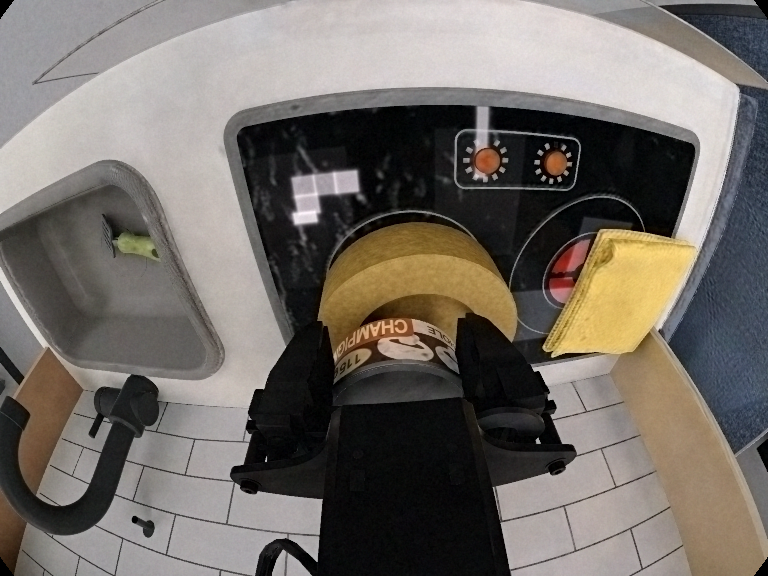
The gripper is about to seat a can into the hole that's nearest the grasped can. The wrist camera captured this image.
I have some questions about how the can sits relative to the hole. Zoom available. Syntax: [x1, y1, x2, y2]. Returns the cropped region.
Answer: [240, 150, 540, 450]
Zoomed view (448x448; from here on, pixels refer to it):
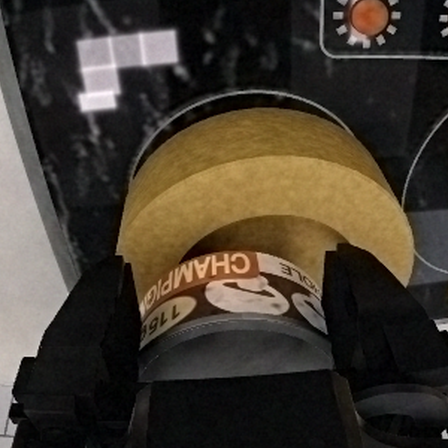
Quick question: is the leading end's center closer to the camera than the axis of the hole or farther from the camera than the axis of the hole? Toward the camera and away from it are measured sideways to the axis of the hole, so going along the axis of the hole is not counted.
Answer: farther
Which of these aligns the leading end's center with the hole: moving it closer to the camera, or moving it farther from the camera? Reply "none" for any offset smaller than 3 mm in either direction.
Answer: closer
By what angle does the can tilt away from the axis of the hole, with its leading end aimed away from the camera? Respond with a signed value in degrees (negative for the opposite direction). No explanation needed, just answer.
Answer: 7
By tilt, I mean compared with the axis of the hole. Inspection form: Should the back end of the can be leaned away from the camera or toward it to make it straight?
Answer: The back end should be leaned 7° away from the camera.
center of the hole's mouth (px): [267, 289]
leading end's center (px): [233, 327]
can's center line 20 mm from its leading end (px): [236, 373]
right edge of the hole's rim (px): [359, 277]
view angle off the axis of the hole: 47 deg
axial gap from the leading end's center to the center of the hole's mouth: 11 mm
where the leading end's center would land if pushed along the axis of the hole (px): [231, 302]
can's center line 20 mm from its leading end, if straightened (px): [236, 378]
